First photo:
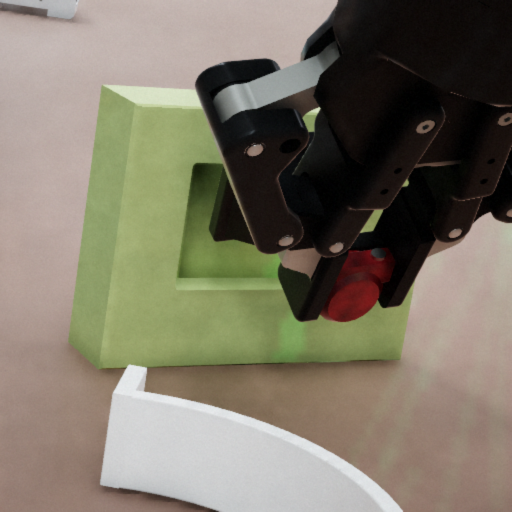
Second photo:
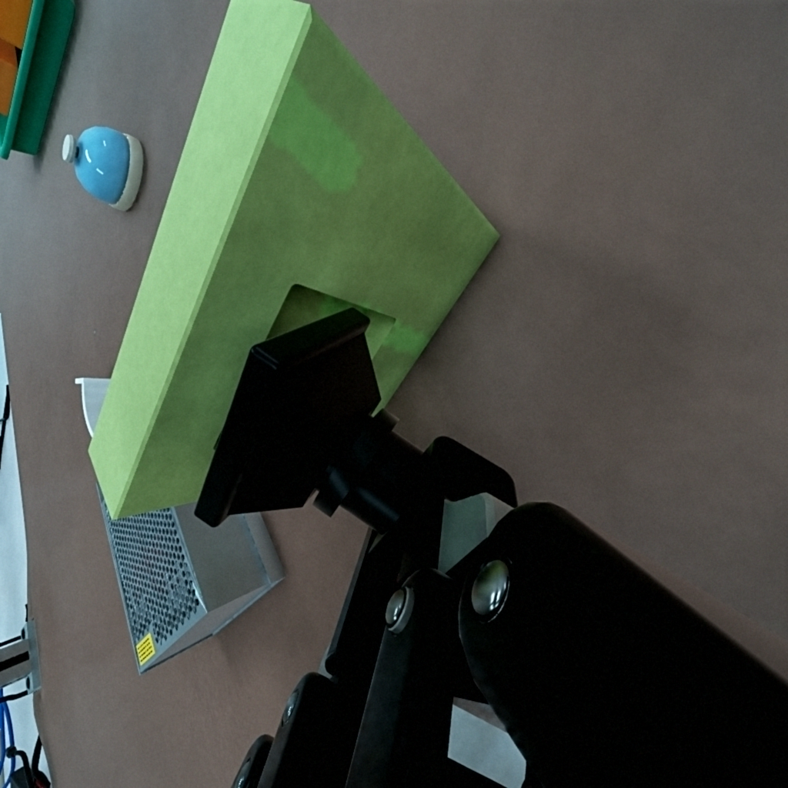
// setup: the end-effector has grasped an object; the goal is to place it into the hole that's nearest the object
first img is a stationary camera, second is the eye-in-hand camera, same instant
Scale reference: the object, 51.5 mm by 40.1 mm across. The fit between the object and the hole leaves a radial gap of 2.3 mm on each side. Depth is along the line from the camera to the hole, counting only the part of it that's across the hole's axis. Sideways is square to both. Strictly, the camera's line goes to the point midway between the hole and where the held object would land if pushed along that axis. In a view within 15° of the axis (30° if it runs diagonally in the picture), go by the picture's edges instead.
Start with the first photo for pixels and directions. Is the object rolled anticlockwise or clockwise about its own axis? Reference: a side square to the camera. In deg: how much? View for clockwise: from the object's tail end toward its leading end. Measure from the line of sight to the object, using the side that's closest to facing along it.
clockwise, 33°

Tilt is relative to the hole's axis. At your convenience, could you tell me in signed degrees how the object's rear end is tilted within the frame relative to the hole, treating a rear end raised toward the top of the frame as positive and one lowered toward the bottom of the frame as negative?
-23°

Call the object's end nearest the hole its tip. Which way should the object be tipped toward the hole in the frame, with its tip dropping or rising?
dropping

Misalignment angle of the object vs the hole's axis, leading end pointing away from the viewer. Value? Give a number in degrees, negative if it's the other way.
-11

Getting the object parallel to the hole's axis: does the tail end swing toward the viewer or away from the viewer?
toward

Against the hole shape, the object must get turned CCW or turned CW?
CW

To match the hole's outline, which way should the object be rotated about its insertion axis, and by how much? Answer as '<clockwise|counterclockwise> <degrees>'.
clockwise 10

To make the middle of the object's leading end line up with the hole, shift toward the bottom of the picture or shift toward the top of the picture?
down
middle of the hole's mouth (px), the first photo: [256, 228]
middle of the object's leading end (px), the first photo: [287, 176]
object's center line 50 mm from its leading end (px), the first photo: [346, 280]
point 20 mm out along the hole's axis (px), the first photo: [284, 245]
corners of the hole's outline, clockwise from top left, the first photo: [193, 162], [336, 167], [315, 289], [174, 290]
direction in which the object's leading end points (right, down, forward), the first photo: [-0.36, -0.68, 0.63]
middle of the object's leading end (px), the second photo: [275, 404]
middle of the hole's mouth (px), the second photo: [311, 379]
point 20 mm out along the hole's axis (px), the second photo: [347, 421]
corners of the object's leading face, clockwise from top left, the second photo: [247, 342], [352, 303], [288, 434], [189, 515]
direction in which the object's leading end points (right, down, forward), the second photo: [-0.82, -0.57, 0.06]
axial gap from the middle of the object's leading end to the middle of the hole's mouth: 13 mm
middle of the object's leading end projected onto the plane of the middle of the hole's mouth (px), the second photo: [251, 372]
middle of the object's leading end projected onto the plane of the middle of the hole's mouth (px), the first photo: [268, 166]
